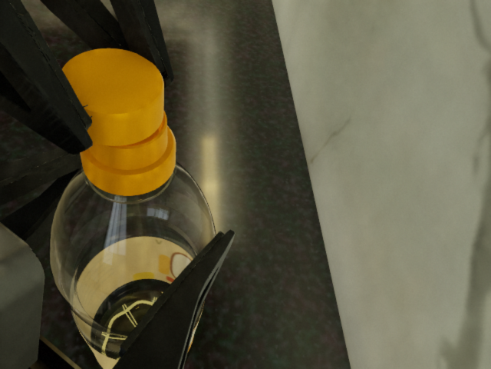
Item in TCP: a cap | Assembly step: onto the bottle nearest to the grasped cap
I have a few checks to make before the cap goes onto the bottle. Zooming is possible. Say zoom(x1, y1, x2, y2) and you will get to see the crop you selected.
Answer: zoom(30, 40, 210, 220)
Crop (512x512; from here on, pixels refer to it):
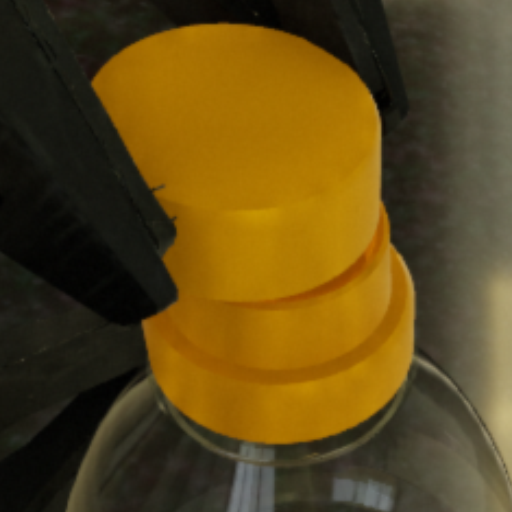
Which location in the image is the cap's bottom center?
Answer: (244, 201)
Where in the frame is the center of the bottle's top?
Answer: (274, 222)
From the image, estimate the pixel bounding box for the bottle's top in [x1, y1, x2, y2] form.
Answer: [153, 145, 390, 308]
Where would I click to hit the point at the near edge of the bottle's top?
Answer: (284, 308)
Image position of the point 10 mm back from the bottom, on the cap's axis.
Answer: (237, 129)
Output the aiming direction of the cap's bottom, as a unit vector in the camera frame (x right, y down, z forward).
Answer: [-0.20, 0.57, 0.80]
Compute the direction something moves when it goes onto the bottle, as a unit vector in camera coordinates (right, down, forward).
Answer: [-0.19, 0.58, 0.79]
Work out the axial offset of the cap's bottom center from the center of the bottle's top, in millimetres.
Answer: 1.6 mm
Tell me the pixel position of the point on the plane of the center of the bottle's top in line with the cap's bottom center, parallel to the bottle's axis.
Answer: (245, 212)
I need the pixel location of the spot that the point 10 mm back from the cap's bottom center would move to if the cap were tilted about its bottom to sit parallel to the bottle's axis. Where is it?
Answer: (235, 129)
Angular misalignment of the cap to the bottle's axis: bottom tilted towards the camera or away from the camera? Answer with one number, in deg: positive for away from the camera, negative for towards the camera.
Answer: 1
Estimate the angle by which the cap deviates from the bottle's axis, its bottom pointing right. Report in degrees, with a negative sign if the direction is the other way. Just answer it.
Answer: -1
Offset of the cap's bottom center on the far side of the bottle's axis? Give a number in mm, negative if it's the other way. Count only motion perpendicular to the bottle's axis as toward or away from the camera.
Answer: 1.7
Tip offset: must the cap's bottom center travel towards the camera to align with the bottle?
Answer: yes
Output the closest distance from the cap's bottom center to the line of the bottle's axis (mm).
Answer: 3.5 mm
